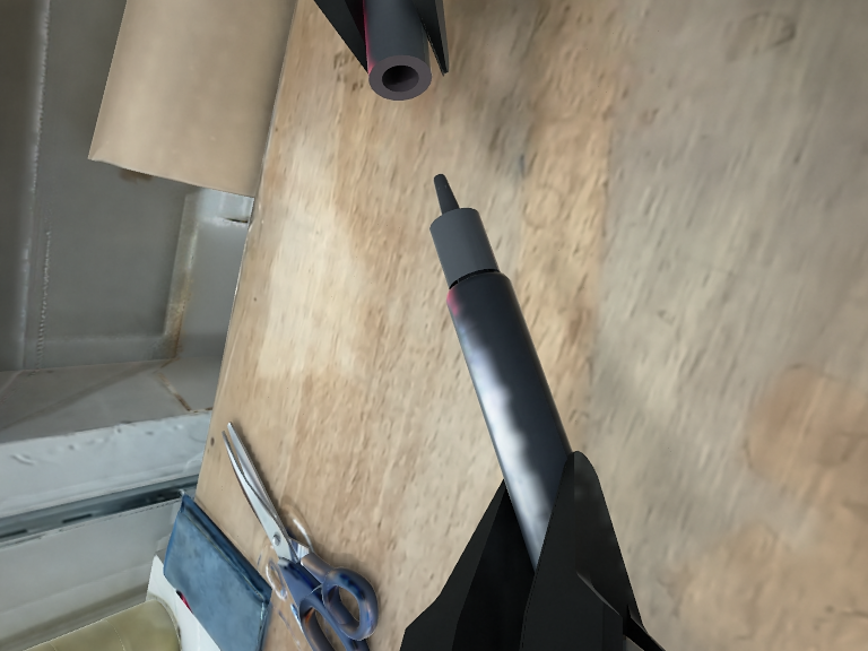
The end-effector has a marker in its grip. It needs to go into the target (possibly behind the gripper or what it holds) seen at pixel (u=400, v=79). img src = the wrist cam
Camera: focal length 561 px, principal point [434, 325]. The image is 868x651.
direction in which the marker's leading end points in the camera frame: [-0.28, -0.91, 0.31]
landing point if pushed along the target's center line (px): [428, 81]
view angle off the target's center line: 49°
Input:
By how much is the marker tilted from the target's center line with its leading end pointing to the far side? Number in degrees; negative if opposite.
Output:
+1
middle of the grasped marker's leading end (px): [438, 176]
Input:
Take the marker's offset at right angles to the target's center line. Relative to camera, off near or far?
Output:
Far
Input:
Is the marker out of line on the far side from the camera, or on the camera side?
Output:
On the far side from the camera, 1.7 mm.
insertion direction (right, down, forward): [-0.09, -0.95, 0.29]
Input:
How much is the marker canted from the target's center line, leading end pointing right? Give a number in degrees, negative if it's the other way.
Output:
-11
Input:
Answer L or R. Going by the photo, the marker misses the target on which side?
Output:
R
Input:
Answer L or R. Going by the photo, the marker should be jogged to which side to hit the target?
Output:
L
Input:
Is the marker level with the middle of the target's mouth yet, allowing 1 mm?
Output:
no
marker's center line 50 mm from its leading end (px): [508, 380]
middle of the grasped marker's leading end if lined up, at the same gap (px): [409, 175]
